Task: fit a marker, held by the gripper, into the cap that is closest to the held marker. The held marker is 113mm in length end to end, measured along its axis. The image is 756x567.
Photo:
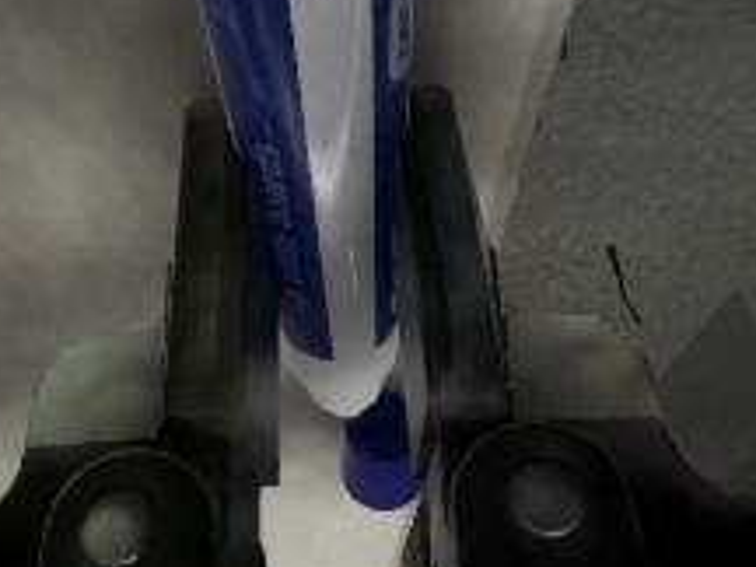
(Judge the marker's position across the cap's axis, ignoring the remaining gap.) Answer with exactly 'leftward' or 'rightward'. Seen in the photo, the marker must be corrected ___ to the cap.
rightward
